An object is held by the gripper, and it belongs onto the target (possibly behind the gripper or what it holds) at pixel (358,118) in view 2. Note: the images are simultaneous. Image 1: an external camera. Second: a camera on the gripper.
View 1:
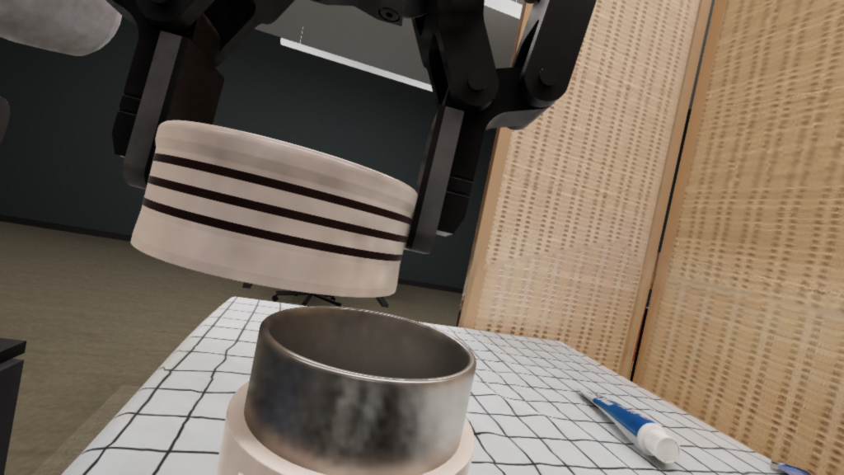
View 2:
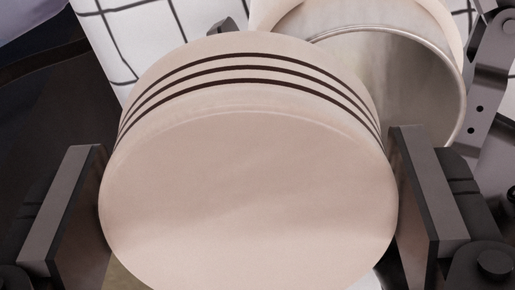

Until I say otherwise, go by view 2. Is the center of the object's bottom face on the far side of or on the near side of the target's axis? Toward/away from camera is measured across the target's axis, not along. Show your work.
View 2: leading end at (249, 146), target at (358, 118)
View 1: leading end at (277, 263), target at (372, 335)
Let g be the gap along the axis, d the offset away from view 2's camera, and s the offset to the right in view 2
s ≈ -27.7 mm
In view 2 it looks 2.4 mm out along the axis: 0.62 g + 0.78 d + 0.11 s = 2.4
In view 1 it looks 13.4 mm out along the axis: 0.96 g - 0.28 d + 0.01 s = 13.4
Solving: g = 13.2 mm, d = -3.5 mm
=> Near side

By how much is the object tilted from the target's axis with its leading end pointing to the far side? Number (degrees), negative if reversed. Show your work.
If it were straight, the object would be seen about 41° from end-on
It's seen about 39° from end-on
Its back end leans 41 - 39 = 2° to the near side, so its leading end points to the far side
=> 2

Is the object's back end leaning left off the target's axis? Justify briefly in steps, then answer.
Leading end at (249, 146)
20 mm back along its center line: (249, 203)
If it were straight, that would be at (246, 205)
The difference has a component of 3.4 px right
At about 4.54 px/mm, that's 3.4 / 4.54 = 0.7 mm
Its back end leans asin(0.7 / 20) = 2° that way, so its leading end points left
=> No
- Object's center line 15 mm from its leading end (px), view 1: (291, 208)
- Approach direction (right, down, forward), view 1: [-0.20, 0.98, 0.03]
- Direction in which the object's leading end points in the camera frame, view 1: [-0.23, 0.97, 0.00]
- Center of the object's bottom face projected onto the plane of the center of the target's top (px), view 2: (251, 113)
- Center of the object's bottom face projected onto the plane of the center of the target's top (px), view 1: (268, 313)
